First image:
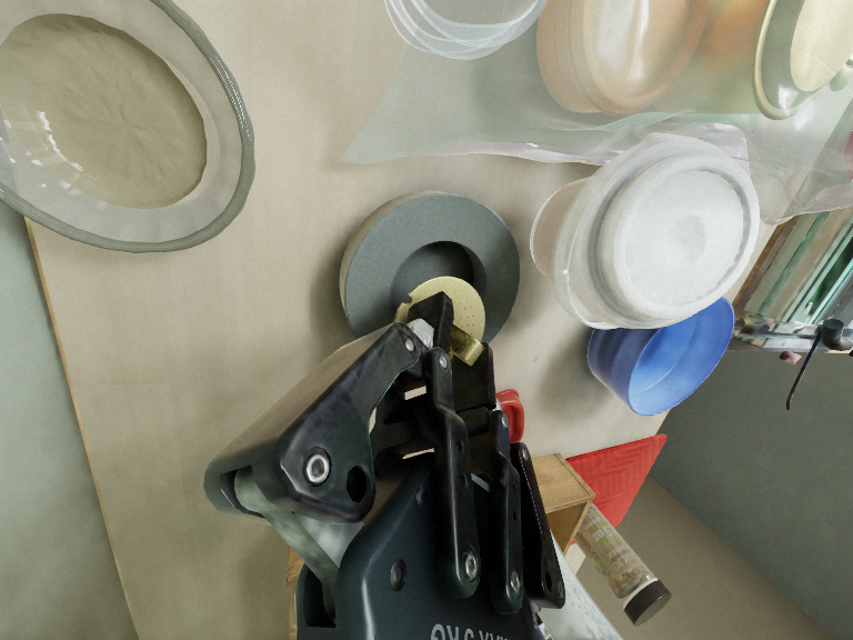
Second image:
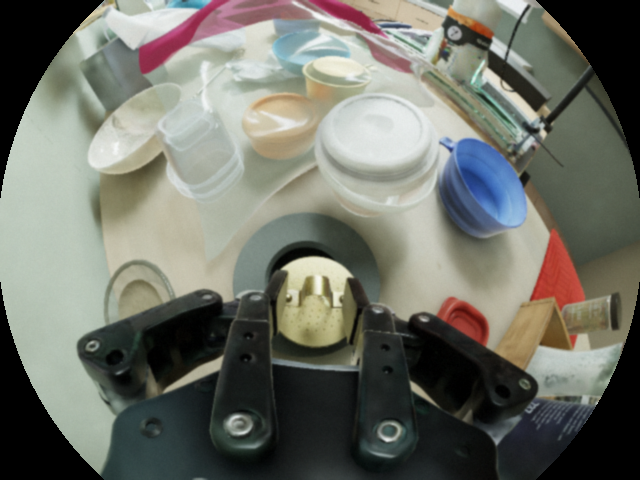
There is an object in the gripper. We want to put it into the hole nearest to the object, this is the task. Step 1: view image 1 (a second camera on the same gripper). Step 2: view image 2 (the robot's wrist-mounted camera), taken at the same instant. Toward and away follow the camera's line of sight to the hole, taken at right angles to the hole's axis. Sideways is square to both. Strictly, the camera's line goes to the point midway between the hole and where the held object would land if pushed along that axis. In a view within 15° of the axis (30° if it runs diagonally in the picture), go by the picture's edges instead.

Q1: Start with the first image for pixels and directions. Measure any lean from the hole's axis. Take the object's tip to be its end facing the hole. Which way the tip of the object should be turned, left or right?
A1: It should be turned to the right.
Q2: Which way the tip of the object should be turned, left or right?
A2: It should be turned to the right.
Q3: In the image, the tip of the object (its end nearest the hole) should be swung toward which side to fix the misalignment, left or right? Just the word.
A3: right
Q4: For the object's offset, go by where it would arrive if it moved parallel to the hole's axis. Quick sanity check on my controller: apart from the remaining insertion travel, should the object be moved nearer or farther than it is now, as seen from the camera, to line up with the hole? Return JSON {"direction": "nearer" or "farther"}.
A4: {"direction": "nearer"}
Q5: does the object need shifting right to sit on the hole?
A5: yes
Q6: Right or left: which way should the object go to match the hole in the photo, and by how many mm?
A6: Right, 14.4 mm
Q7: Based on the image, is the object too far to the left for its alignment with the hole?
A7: Yes
